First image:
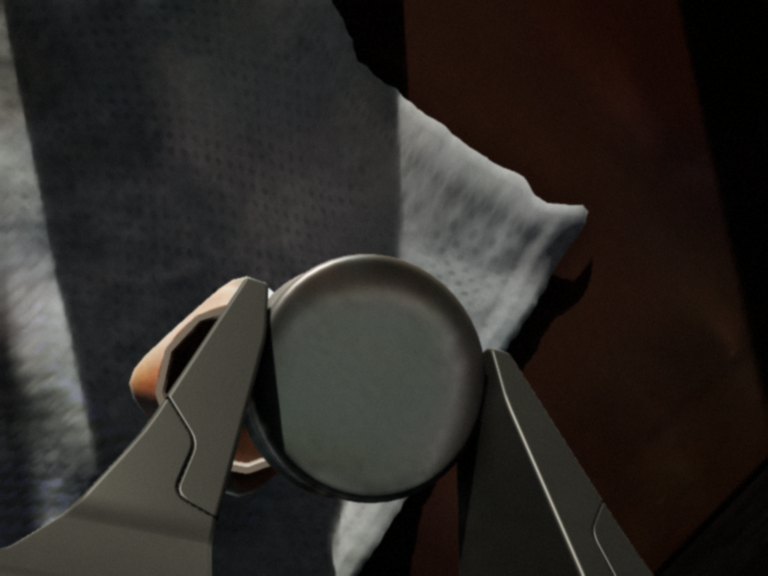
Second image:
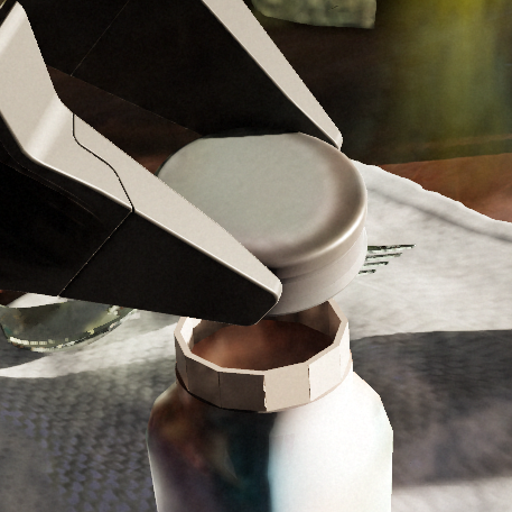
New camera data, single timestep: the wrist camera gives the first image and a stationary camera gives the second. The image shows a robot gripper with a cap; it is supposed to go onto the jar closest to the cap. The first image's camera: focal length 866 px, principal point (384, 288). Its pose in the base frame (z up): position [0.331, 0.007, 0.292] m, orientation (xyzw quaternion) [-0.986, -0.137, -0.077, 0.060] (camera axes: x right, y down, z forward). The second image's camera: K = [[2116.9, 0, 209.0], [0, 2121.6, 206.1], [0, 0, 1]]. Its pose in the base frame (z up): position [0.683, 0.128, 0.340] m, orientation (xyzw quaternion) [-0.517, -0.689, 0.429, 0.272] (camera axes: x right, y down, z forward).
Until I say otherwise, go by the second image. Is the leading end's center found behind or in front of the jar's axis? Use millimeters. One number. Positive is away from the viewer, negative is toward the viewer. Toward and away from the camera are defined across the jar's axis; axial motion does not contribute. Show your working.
Leading end at (257, 243), jar at (260, 326)
Gap along the axis ≈ 30.7 mm
Pushed straight on, it lands at (266, 377)
Its miss has a component of 51.4 px toward the viewer
Scale that way ≈ 2.69 px/mm
Offset = 51.4 / 2.69 = 19.1 mm
Final answer: -19.1

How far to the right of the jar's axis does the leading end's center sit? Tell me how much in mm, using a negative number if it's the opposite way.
0.4

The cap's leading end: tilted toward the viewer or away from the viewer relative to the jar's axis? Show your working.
If it were straight, the cap would be seen about 60° from end-on
It's seen about 49° from end-on
Its tail end leans 60 - 49 = 11° toward the viewer, so its leading end points away from the viewer
Final answer: away
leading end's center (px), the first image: (352, 379)
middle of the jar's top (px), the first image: (243, 386)
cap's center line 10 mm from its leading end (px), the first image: (370, 376)
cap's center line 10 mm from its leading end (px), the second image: (257, 203)
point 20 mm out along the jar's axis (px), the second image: (255, 242)
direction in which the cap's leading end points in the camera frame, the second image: [0.02, 0.77, 0.64]
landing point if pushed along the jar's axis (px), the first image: (333, 378)

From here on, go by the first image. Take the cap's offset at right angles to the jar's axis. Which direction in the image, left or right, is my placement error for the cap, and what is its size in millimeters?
Right, 19.0 mm

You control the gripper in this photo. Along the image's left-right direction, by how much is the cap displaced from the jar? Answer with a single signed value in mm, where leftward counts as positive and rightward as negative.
-19.0 mm
